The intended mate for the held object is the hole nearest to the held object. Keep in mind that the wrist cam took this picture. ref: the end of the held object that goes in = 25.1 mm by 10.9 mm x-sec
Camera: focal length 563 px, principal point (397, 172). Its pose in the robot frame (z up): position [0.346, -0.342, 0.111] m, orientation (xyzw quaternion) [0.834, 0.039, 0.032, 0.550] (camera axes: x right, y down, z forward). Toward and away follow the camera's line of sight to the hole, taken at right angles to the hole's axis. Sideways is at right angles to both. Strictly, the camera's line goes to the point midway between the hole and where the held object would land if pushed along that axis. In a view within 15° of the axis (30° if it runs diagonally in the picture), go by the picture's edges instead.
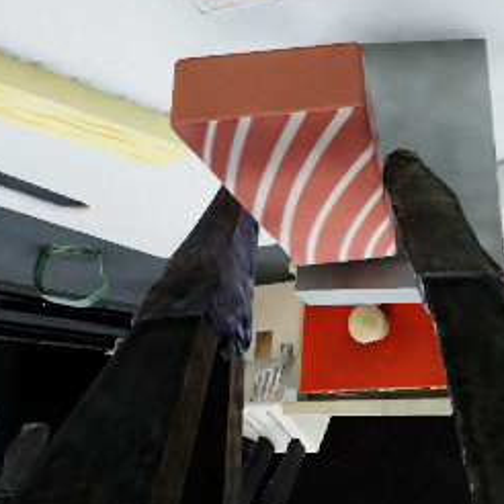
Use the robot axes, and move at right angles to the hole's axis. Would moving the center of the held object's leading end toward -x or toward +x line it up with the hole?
+x

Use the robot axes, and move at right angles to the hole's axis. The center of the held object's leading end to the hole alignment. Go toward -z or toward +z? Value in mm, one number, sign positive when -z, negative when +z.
0.8

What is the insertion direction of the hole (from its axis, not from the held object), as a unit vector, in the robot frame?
[0.16, -0.99, 0.00]

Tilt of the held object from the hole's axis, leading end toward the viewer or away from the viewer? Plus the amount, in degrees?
1 degree away

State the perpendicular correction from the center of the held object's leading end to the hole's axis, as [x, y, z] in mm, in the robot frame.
[9.2, 1.5, -0.8]

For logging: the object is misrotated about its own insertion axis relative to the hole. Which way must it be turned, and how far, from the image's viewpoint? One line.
clockwise 5 degrees

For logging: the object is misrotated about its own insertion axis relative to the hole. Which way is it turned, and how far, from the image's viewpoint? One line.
counterclockwise 5 degrees

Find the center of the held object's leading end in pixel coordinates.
(345, 240)

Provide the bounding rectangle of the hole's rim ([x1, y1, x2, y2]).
[330, 213, 436, 264]

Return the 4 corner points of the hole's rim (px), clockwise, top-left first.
(332, 216), (434, 213), (436, 261), (330, 264)

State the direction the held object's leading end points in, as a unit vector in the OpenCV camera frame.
[0.05, 0.39, 0.92]

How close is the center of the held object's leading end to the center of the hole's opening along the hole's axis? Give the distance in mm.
2.1 mm

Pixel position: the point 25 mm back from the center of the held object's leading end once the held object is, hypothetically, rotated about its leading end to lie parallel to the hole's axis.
(329, 207)

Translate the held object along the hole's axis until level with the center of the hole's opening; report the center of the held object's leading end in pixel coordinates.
(347, 242)
